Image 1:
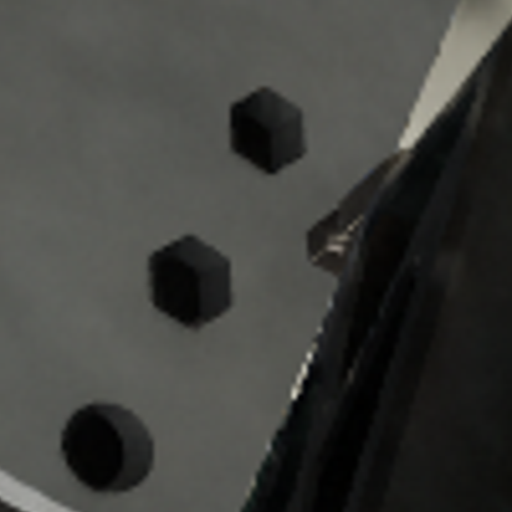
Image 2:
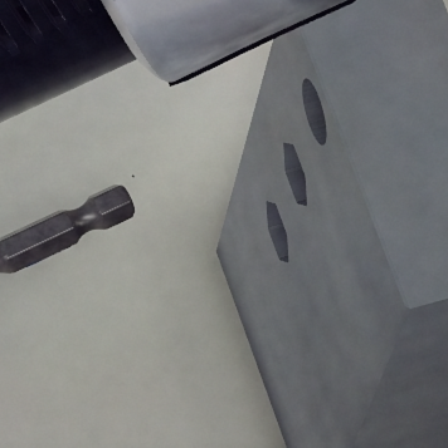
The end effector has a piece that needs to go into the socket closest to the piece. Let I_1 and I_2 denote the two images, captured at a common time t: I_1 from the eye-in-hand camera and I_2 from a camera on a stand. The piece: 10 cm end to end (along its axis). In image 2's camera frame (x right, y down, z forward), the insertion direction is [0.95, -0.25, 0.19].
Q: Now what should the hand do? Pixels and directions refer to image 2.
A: Tilt the piece's rear end 10 deg up in the image, pivoting on its leading end. Move the piece 3.5 mm down in the image and 3.6 mm closer to the camera. Then push it straight in.
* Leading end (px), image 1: [330, 250]
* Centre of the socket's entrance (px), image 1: [191, 281]
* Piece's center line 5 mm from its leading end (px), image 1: [345, 237]
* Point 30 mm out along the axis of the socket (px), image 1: [291, 245]
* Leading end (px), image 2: [128, 198]
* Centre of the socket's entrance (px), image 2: [295, 174]
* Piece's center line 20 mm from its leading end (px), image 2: [29, 244]
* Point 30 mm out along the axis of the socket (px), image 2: [137, 215]
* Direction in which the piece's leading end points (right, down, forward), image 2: [0.89, -0.41, 0.21]
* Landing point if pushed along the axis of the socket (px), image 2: [285, 157]
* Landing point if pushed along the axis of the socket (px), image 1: [226, 286]
